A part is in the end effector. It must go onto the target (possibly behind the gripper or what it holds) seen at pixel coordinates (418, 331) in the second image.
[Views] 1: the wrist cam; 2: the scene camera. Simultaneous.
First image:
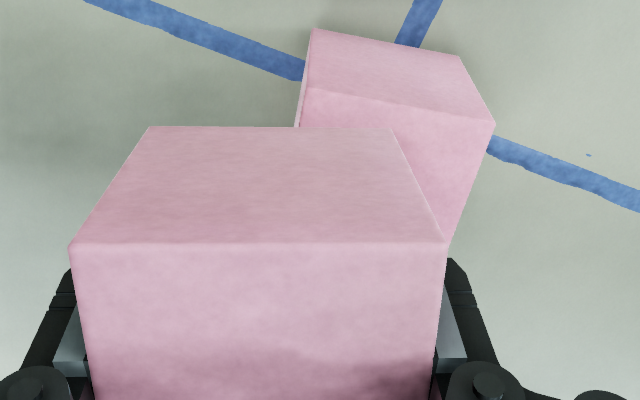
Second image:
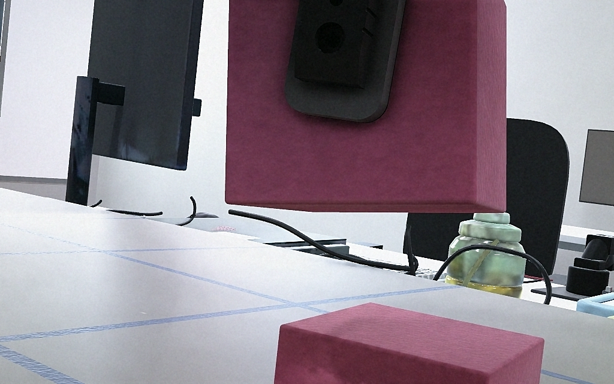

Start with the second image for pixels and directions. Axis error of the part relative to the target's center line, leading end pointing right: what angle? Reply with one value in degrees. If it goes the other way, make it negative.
6.0
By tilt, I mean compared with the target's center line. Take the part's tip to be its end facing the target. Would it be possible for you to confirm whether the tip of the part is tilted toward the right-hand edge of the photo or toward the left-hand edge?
It is tilted toward the right-hand edge.
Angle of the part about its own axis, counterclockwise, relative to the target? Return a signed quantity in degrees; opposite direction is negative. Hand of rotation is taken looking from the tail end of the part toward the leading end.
9.4
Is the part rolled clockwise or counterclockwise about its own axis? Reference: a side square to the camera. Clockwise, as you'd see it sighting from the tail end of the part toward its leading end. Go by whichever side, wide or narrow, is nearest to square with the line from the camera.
clockwise
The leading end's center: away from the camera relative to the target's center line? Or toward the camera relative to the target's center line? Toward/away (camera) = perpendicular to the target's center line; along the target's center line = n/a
toward
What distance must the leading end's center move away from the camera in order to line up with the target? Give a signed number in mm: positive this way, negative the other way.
28.4
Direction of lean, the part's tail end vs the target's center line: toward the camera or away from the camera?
away
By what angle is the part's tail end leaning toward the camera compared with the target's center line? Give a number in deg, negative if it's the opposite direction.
-5.0
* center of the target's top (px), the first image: (379, 189)
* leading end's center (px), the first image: (272, 230)
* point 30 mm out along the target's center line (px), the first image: (386, 246)
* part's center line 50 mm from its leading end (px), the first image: (265, 358)
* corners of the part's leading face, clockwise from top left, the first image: (147, 124), (391, 126), (376, 318), (168, 320)
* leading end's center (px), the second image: (377, 209)
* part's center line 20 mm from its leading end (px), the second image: (378, 130)
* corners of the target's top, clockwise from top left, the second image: (277, 323), (368, 301), (546, 337), (489, 374)
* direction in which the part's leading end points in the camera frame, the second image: [-0.02, 1.00, -0.05]
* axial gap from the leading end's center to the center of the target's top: 35.1 mm
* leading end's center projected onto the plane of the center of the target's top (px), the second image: (361, 346)
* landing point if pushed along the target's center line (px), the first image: (282, 165)
